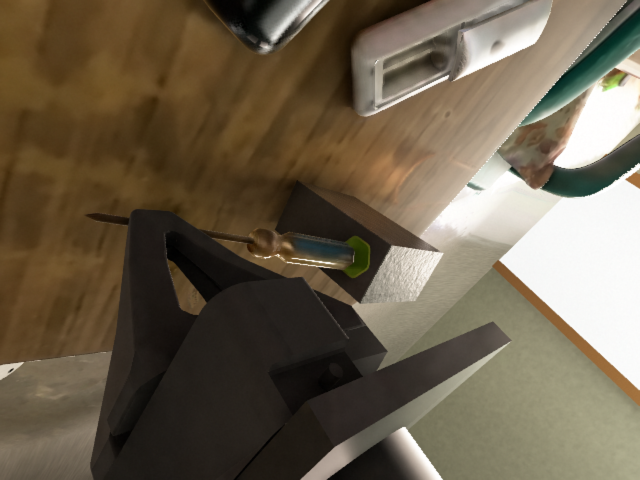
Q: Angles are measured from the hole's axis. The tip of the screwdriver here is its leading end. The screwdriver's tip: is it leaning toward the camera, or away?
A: toward

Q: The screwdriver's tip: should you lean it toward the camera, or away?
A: away

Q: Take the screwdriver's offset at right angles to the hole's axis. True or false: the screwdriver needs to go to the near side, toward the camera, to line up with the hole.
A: True

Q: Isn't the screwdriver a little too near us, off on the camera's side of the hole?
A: No

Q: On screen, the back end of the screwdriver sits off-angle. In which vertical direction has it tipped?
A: Up
